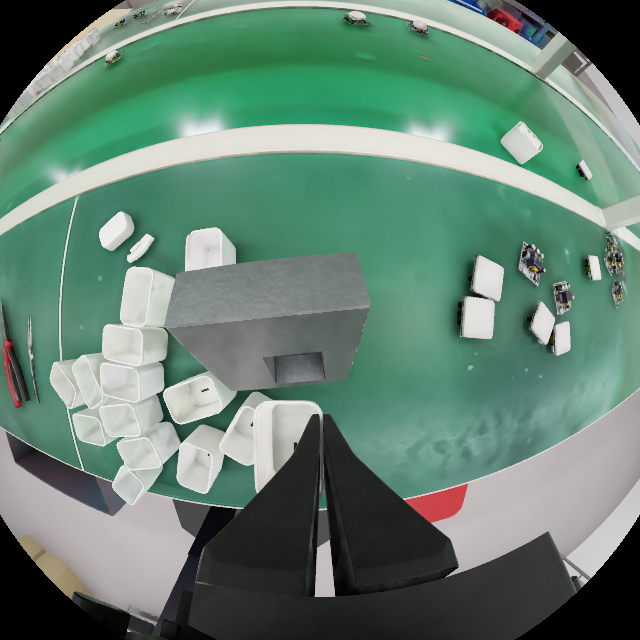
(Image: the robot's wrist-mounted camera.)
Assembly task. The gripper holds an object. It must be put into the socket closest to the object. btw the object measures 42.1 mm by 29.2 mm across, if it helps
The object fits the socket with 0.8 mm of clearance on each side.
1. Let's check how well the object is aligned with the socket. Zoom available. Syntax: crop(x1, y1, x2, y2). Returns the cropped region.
crop(170, 310, 360, 500)
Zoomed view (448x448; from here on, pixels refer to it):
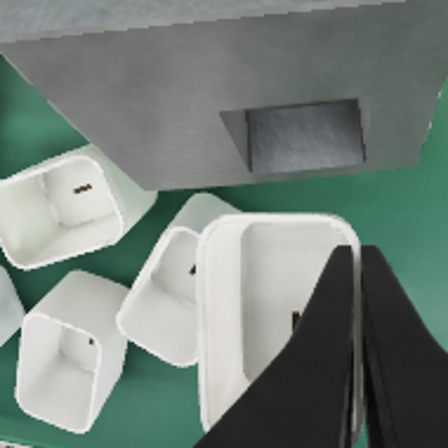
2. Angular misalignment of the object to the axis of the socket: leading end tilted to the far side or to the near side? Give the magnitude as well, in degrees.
13° to the near side
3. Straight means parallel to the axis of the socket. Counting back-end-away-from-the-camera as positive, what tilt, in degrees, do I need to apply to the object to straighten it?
-13 degrees
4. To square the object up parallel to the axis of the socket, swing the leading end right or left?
left
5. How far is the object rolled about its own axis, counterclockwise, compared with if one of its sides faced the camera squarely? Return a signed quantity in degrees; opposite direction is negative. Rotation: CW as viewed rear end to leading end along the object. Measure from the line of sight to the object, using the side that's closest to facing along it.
5
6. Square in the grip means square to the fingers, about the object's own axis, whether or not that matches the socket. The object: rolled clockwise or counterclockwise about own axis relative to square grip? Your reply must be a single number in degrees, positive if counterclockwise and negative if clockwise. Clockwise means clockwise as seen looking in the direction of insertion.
0
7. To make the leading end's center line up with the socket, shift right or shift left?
right
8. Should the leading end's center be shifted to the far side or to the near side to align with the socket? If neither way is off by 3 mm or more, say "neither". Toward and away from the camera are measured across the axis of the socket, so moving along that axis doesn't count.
far side
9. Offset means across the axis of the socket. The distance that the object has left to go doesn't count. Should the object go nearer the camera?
No
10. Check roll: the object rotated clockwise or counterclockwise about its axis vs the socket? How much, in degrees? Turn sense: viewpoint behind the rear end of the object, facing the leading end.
0°
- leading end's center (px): (287, 213)
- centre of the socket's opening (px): (302, 141)
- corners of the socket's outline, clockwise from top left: (217, 111), (371, 96), (366, 163), (250, 174)
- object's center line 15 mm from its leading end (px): (288, 284)
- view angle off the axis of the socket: 70°
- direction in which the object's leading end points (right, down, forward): [-0.02, -0.95, 0.30]
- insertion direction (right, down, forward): [-0.12, -0.85, 0.51]
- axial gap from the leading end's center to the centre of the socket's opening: 18.3 mm
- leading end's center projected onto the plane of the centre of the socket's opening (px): (280, 132)
